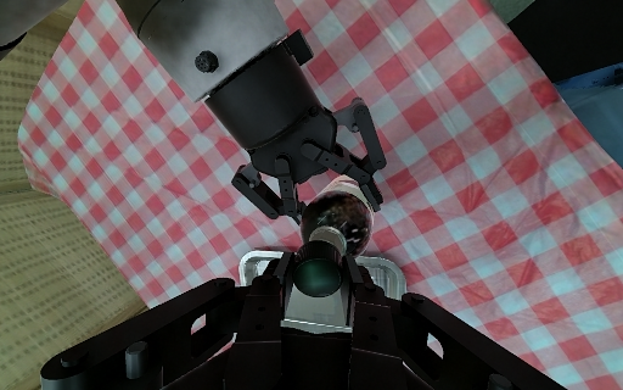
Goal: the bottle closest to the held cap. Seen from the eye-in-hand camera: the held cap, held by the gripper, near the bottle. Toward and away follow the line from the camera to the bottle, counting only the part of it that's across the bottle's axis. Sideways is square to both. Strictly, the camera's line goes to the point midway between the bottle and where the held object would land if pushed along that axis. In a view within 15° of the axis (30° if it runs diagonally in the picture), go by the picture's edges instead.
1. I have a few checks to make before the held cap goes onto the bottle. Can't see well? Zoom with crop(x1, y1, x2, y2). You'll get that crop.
crop(250, 200, 380, 330)
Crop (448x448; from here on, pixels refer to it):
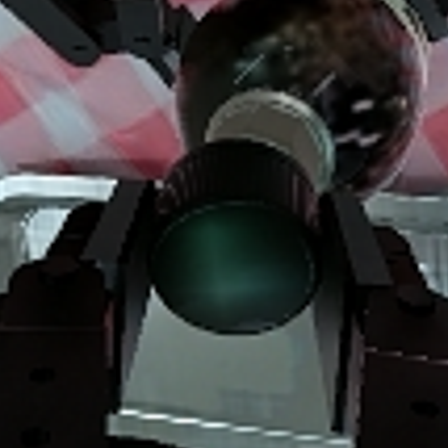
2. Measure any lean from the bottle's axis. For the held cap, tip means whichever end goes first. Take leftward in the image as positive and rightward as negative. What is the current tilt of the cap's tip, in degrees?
13.6°
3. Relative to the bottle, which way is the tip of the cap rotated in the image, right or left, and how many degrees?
Left, 13.6 degrees
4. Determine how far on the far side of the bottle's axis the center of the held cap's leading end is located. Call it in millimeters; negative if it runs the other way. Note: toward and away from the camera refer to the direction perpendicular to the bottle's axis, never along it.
-3
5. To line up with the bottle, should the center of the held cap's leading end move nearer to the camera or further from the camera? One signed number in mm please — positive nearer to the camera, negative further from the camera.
-3
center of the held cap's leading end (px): [237, 207]
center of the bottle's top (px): [253, 184]
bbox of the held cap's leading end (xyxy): [157, 137, 319, 272]
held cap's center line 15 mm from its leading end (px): [234, 262]
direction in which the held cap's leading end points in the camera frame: [0.06, -0.37, 0.93]
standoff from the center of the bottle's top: 17 mm
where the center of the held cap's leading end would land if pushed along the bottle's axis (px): [256, 168]
